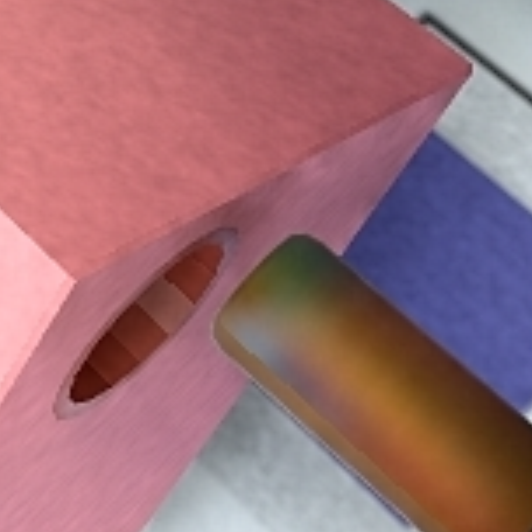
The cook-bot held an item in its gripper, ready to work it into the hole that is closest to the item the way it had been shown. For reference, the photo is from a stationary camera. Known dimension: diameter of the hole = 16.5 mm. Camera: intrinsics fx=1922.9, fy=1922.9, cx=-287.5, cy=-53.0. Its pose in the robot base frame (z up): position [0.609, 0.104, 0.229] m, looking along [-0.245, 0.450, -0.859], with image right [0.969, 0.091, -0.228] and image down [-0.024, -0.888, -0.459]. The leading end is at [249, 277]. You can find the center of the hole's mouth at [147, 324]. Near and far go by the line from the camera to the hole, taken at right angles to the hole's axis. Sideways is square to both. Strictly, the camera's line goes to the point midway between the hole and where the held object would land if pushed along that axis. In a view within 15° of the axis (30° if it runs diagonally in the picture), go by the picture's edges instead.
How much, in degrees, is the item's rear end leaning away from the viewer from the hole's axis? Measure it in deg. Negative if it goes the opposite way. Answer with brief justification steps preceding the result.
If it were straight, the item would be seen about 78° from end-on
It's seen about 86° from end-on
Its rear end leans 86 - 78 = 8° away from the viewer, so its leading end points toward the viewer
Final answer: 8
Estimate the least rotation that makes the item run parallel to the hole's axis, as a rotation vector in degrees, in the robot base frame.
[-5, -5, -2]
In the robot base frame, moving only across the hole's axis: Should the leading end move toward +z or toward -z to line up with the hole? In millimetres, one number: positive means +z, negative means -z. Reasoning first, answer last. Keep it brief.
Move toward the bottom of the picture ≈ 7.9 mm, along [-0.68, -0.70, -0.21]
Move away from the viewer ≈ -0.4 mm, along [0.15, 0.15, -0.98]
z: 7.9 × -0.21 + -0.4 × -0.98 = -1.3 mm
Final answer: -1.3
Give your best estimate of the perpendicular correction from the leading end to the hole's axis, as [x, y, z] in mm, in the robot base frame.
[-5.5, -5.6, -1.3]
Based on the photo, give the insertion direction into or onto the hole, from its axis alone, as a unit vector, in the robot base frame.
[-0.71, 0.70, 0.00]
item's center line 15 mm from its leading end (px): [411, 421]
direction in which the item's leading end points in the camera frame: [-0.68, -0.63, 0.37]
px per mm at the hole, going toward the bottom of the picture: 13.1
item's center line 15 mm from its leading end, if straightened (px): [409, 421]
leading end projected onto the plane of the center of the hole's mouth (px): [219, 249]
